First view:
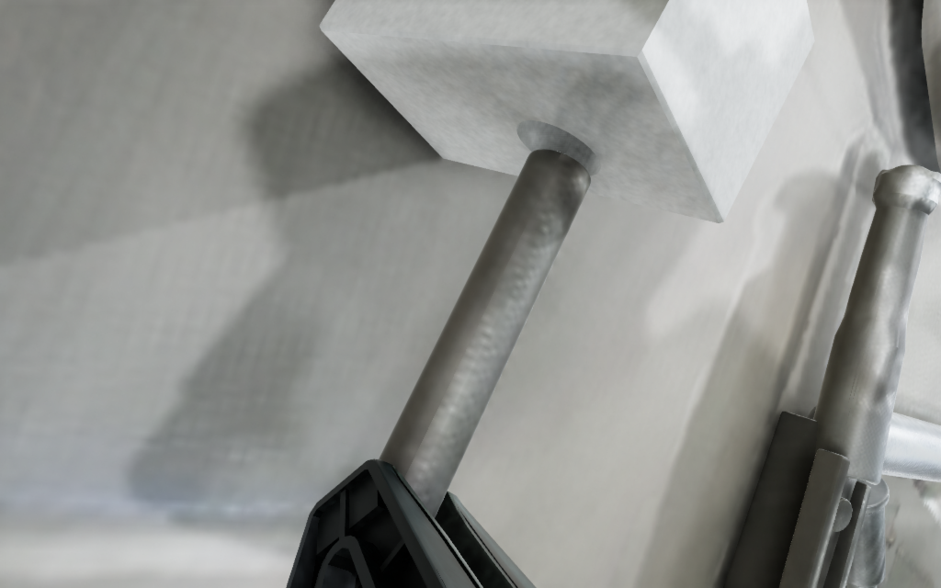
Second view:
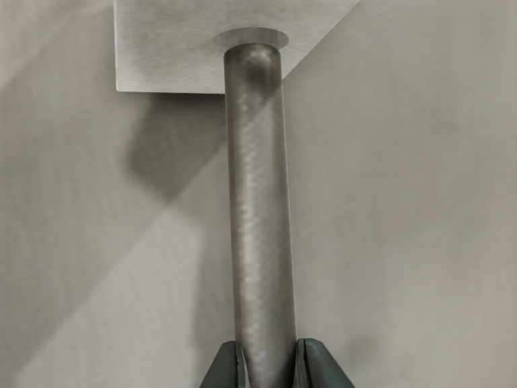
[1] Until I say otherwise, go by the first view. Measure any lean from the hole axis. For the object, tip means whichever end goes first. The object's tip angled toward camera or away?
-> away
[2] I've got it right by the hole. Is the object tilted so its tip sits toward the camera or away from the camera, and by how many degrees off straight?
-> Tip away from the camera, 4°
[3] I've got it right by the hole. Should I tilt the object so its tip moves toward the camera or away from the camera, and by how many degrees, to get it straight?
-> Tip toward the camera, 4°
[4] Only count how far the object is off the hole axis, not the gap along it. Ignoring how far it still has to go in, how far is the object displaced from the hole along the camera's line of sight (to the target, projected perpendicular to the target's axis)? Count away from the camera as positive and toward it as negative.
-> -2.0 mm
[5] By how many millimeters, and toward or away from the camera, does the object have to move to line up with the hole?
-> 2.0 mm away from the camera.
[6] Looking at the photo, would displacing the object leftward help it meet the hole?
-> Yes
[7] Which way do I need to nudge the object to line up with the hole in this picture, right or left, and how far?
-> Left, 1.8 mm
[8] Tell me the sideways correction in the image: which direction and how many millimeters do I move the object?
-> Left, 1.8 mm
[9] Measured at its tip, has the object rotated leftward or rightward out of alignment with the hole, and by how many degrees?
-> Leftward, 3°
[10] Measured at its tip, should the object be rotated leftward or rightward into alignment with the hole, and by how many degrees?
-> Rightward, 3°
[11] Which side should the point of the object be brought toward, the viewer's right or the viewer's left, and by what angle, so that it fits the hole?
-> The viewer's right, 3°
